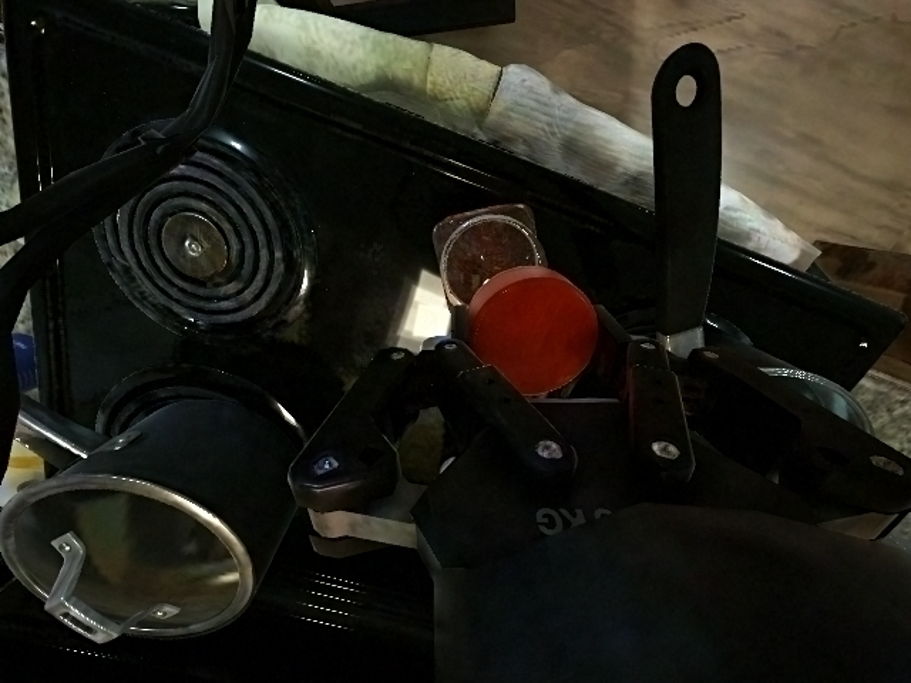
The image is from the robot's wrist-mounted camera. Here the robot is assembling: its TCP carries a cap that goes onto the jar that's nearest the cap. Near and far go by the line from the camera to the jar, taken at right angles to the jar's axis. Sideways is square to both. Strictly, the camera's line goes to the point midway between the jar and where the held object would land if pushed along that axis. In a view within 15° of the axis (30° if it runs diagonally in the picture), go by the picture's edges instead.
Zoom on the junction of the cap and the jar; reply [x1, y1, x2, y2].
[320, 150, 630, 460]
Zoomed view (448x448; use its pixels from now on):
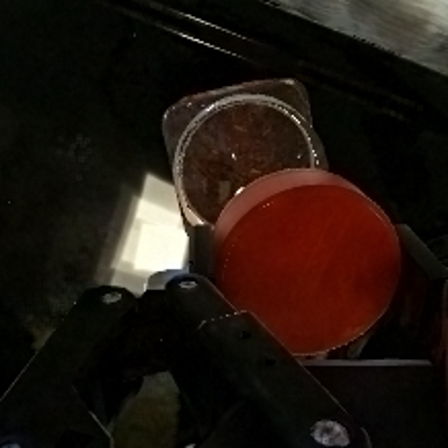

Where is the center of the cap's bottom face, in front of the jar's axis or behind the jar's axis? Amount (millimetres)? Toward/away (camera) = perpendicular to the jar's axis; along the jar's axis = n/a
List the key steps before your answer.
Leading end at [293, 251], jar at [252, 181]
Gap along the axis ≈ 8.2 mm
Pushed straight on, it lands at [289, 244]
Its miss has a component of 73.0 px away from the viewer
Scale that way ≈ 2.84 px/mm
Offset = 73.0 / 2.84 = 25.7 mm
Answer: 25.7 mm behind

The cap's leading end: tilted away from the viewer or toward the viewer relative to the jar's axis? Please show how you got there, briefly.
Leading end at [293, 251]
20 mm back along its center line: [308, 276]
If it were straight, that would be at [305, 272]
The difference has a component of 4.9 px away from the viewer
At about 3.11 px/mm, that's 4.9 / 3.11 = 1.6 mm
Its back end leans asin(1.6 / 20) = 5° that way, so its leading end points toward the viewer
Answer: Toward

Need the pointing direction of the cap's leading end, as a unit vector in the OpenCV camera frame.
[-0.04, -0.42, 0.91]

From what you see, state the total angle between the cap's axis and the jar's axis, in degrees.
5
